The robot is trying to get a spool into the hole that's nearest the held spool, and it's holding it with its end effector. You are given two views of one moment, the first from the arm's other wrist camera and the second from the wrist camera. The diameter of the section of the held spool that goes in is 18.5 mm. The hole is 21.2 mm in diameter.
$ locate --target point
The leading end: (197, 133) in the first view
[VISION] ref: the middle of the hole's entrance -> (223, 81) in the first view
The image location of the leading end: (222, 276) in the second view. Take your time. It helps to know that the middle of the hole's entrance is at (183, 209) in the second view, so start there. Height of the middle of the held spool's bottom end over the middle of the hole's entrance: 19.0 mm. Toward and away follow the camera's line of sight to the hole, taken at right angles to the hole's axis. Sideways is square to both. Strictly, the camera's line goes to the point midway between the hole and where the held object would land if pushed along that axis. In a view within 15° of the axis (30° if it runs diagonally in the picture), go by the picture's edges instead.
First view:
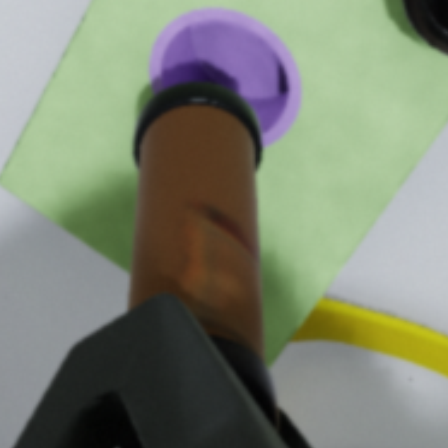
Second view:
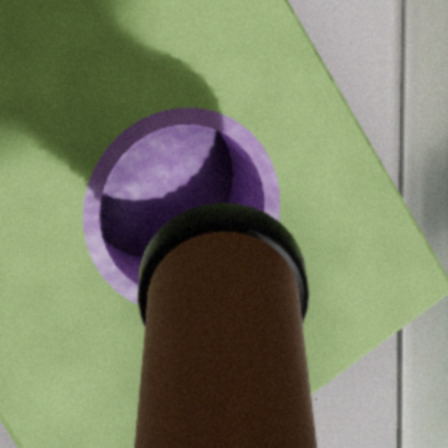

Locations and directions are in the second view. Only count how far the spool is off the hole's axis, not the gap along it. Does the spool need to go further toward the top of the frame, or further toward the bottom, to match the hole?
Further toward the top

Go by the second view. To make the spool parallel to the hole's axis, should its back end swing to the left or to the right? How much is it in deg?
right, 13°

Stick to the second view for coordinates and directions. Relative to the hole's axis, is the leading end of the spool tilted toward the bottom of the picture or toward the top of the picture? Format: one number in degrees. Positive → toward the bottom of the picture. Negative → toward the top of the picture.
-14

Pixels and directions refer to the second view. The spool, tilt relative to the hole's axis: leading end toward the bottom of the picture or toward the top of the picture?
up

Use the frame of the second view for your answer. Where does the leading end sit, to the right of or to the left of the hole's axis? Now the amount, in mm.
0.0 mm
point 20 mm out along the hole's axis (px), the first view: (182, 142)
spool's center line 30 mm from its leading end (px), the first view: (198, 270)
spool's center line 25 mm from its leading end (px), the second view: (228, 426)
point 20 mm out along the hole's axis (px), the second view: (225, 258)
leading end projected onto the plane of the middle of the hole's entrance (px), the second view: (183, 227)
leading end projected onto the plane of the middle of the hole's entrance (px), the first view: (235, 76)
